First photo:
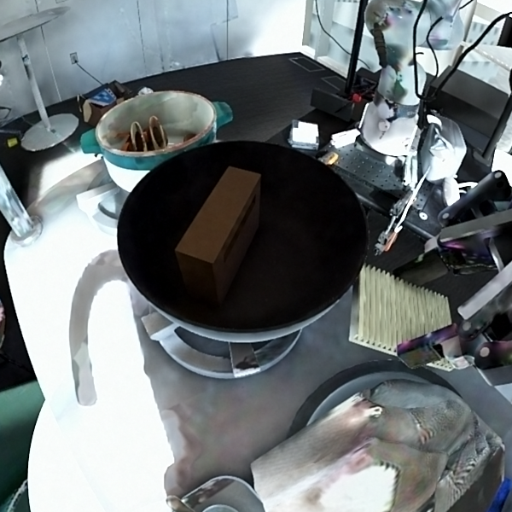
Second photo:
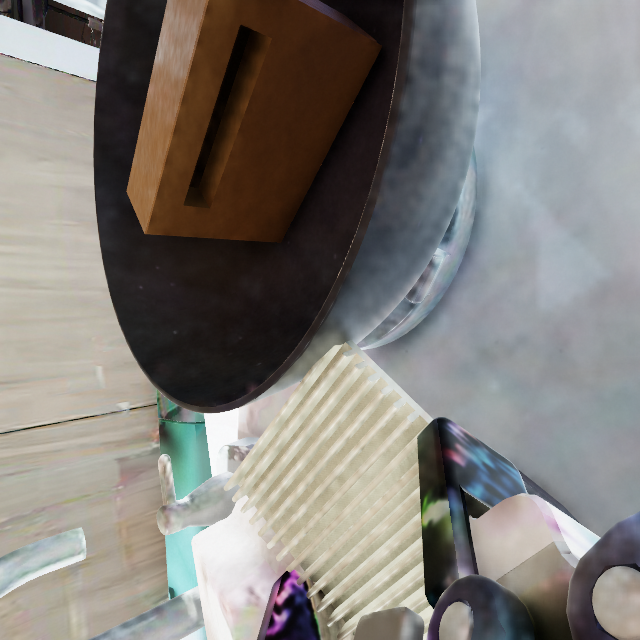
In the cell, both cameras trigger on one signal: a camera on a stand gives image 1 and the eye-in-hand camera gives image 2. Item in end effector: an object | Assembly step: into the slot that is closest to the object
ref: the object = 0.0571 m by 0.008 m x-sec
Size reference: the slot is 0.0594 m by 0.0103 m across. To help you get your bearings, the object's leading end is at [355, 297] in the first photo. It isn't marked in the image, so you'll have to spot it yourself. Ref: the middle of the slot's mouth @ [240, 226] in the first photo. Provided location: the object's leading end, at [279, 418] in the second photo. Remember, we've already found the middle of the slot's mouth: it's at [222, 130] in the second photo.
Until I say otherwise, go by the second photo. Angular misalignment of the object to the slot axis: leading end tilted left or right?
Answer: Left
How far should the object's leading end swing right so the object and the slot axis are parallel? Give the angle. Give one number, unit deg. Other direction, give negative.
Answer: +13
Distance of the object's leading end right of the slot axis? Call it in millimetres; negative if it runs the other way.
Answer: -27
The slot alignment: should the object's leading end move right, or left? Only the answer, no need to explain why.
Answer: Right
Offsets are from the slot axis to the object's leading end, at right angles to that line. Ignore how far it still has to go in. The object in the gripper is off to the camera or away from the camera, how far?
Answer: Away from the camera, 19 mm.
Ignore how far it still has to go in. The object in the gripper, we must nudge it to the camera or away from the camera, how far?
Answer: To the camera, 19 mm.
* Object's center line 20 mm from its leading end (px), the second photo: [332, 478]
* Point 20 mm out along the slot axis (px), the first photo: [267, 234]
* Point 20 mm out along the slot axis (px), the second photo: [247, 166]
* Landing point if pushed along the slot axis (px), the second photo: [175, 210]
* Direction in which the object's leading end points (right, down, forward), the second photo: [-0.67, -0.66, 0.34]
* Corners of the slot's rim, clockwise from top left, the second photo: [240, 24], [272, 38], [210, 208], [183, 205]
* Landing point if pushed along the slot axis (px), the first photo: [221, 255]
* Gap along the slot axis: 86 mm
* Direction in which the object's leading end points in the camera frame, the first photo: [-0.92, -0.38, -0.03]
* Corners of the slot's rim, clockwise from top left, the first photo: [255, 193], [255, 203], [224, 263], [223, 254]
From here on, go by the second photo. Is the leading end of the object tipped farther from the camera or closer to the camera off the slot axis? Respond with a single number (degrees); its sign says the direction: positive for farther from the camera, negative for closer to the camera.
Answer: -7
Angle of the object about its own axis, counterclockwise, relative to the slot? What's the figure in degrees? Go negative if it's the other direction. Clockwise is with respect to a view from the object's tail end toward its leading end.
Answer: -10
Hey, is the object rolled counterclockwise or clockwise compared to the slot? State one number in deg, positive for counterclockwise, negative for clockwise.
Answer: -10
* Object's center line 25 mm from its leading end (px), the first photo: [388, 310]
